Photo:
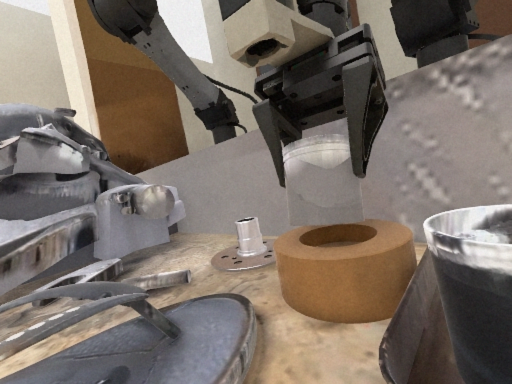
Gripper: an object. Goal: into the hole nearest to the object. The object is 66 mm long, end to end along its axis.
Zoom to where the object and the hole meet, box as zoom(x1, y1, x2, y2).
zoom(240, 130, 400, 290)
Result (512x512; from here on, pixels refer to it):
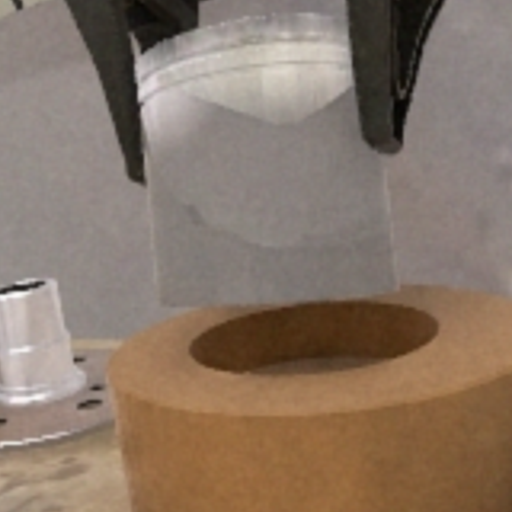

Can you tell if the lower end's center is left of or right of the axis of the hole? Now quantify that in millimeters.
left, 7 mm

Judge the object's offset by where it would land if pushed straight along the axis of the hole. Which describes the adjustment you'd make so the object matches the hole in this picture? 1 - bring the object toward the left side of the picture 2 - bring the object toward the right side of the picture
2

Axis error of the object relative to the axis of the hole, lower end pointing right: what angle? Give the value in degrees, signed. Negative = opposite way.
-3.2

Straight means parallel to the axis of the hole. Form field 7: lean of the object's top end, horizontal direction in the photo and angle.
Right, 3.2°

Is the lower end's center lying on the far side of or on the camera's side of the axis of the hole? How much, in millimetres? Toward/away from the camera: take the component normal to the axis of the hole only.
Can't tell exactly from this view: probably between 4 mm to the camera's side and 8 mm to the far side. I'd look again from closer, or from another side.

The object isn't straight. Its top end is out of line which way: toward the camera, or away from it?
away

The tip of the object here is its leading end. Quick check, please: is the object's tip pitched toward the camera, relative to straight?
Yes
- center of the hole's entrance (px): (307, 333)
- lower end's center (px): (273, 297)
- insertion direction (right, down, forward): [0.18, 0.98, 0.06]
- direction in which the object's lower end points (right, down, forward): [0.07, 0.99, -0.11]
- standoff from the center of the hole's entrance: 10 mm
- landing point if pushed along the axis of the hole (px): (280, 335)
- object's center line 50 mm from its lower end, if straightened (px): (240, 100)
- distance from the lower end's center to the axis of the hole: 7 mm
